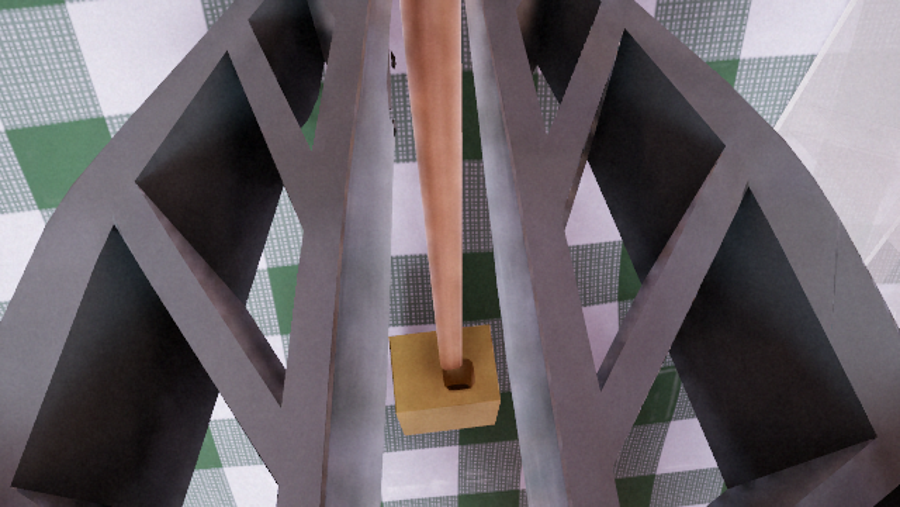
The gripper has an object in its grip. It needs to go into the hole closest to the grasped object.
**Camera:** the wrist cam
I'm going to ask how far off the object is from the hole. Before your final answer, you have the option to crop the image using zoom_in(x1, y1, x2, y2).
zoom_in(380, 300, 530, 450)
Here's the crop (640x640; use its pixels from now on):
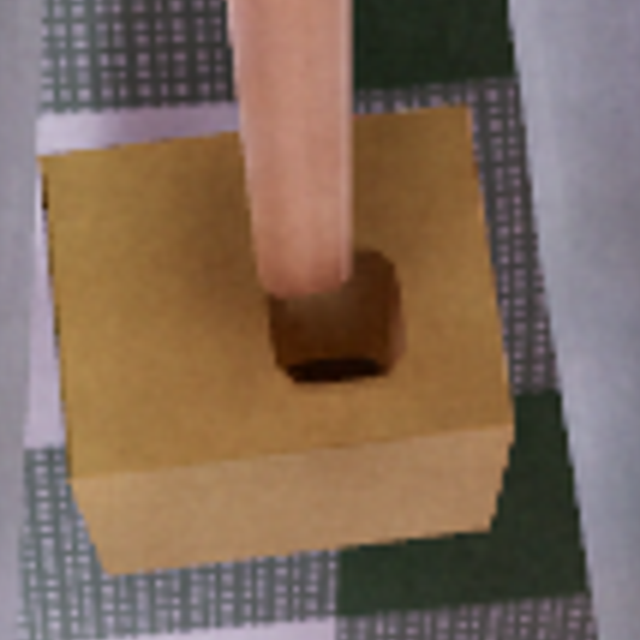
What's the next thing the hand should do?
Shift the object 2 mm to the right and 3 mm toward the bottom of the picture. Then slide it straight in.
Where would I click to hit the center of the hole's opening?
(335, 315)
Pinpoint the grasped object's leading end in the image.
(302, 253)
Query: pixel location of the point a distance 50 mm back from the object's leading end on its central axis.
(287, 8)
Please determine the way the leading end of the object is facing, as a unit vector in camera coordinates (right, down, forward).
[0.02, 0.37, 0.93]
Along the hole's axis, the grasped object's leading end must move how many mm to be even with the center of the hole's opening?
Can't tell exactly from nearly end-on: roughly 0 to 12 mm. A side view would help.
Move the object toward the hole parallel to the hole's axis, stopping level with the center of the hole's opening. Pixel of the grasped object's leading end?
(302, 264)
